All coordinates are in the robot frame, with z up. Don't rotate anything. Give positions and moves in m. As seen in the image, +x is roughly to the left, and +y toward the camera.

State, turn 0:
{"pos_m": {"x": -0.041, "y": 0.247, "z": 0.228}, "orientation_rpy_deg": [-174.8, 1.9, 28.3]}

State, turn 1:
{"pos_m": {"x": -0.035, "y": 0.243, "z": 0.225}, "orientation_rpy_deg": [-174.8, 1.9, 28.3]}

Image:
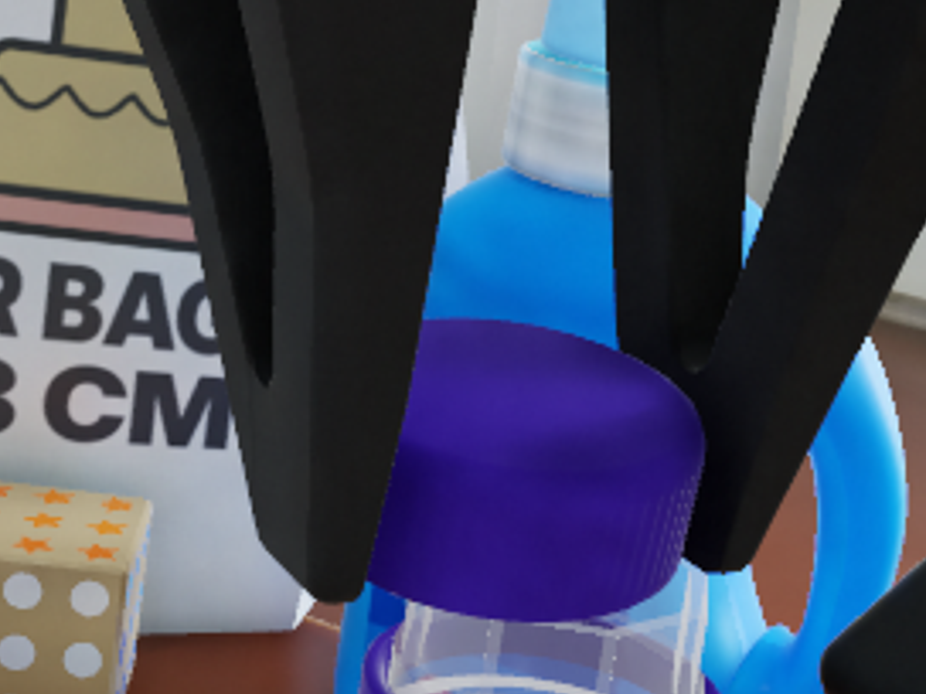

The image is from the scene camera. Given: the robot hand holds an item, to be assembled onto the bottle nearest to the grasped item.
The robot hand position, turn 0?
{"x": -0.041, "y": 0.247, "z": 0.228}
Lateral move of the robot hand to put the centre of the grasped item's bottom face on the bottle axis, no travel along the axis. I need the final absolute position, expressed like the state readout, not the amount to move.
{"x": -0.041, "y": 0.241, "z": 0.225}
